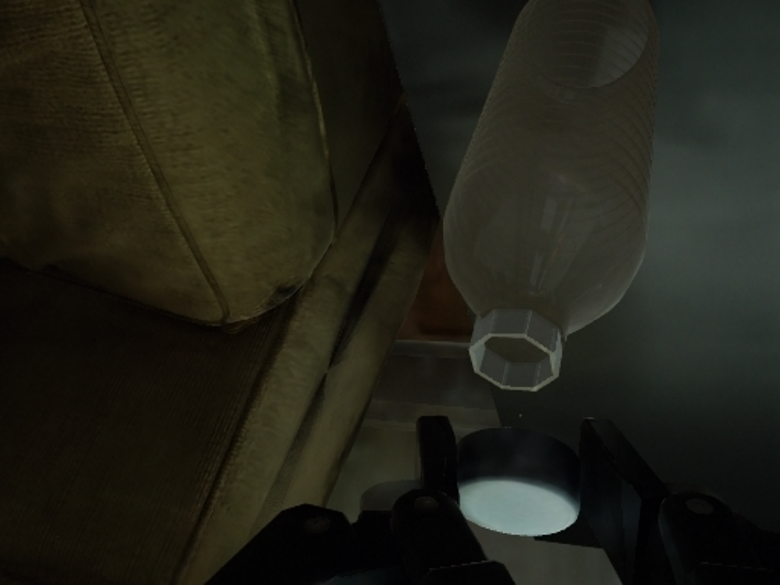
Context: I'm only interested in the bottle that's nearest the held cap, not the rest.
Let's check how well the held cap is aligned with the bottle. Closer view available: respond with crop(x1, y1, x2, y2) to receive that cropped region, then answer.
crop(420, 300, 700, 580)
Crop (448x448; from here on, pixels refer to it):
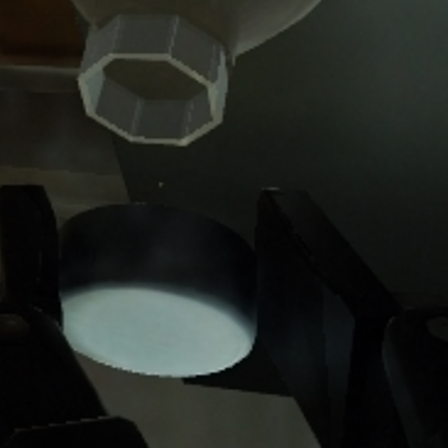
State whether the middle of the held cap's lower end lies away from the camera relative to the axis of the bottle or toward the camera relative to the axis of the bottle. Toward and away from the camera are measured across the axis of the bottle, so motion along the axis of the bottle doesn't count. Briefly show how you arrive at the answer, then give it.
Leading end at (154,254), bottle at (148,100)
Gap along the axis ≈ 27.6 mm
Pushed straight on, it lands at (179,114)
Its miss has a component of 7.0 px away from the camera
Scale that way ≈ 3.77 px/mm
Offset = 7.0 / 3.77 = 1.9 mm
Answer: away
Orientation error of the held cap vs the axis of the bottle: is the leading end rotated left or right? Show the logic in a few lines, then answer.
Leading end at (154,254)
10 mm back along its center line: (148,315)
If it were straight, that would be at (144,313)
The difference has a component of 4.5 px right
At about 7.11 px/mm, that's 4.5 / 7.11 = 0.6 mm
Its back end leans asin(0.6 / 10) = 3° that way, so its leading end points left
Answer: left
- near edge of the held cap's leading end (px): (166,203)
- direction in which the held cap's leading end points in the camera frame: [0.21, -0.74, 0.64]
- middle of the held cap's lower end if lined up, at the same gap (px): (120,239)
